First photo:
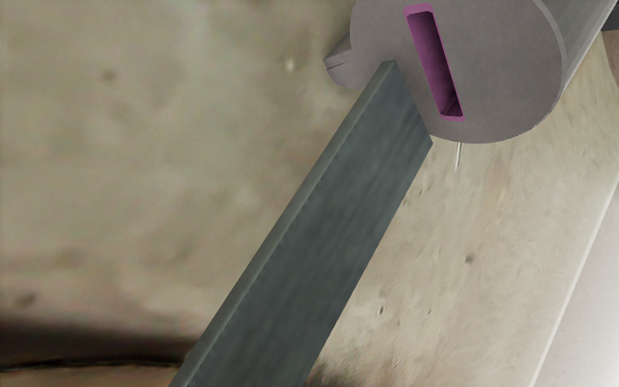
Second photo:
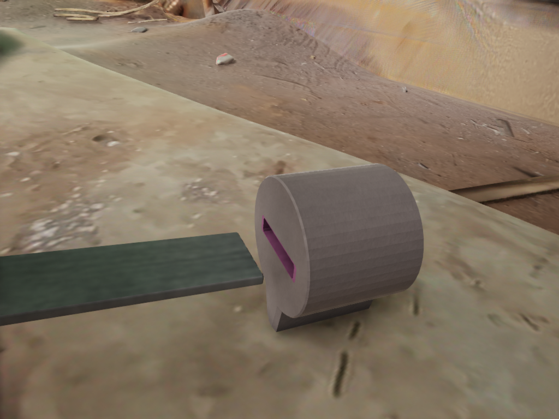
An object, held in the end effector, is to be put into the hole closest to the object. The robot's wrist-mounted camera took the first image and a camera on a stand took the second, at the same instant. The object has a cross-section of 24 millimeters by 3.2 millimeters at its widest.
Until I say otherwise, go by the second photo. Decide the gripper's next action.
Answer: Swing the object's tail end 3 deg down in the image and 5 deg farther from the camera, pivoting on its leading end. Move the object 2 mm up in the image. Then push it straight in.
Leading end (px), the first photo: (410, 105)
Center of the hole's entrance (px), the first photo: (437, 70)
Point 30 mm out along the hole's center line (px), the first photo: (358, 176)
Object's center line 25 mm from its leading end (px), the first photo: (353, 201)
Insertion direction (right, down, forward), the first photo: [0.60, -0.77, 0.24]
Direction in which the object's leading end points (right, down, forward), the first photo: [0.52, -0.81, 0.28]
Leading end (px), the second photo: (249, 256)
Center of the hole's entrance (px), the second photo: (277, 246)
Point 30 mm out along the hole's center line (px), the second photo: (183, 263)
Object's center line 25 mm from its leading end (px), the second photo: (169, 266)
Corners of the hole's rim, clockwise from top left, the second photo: (263, 217), (294, 265), (292, 279), (262, 230)
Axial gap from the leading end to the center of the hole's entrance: 9 mm
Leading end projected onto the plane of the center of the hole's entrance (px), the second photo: (278, 251)
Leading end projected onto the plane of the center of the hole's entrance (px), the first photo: (433, 74)

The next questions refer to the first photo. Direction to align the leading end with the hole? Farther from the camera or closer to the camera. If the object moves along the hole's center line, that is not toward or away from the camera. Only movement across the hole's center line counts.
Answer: Closer
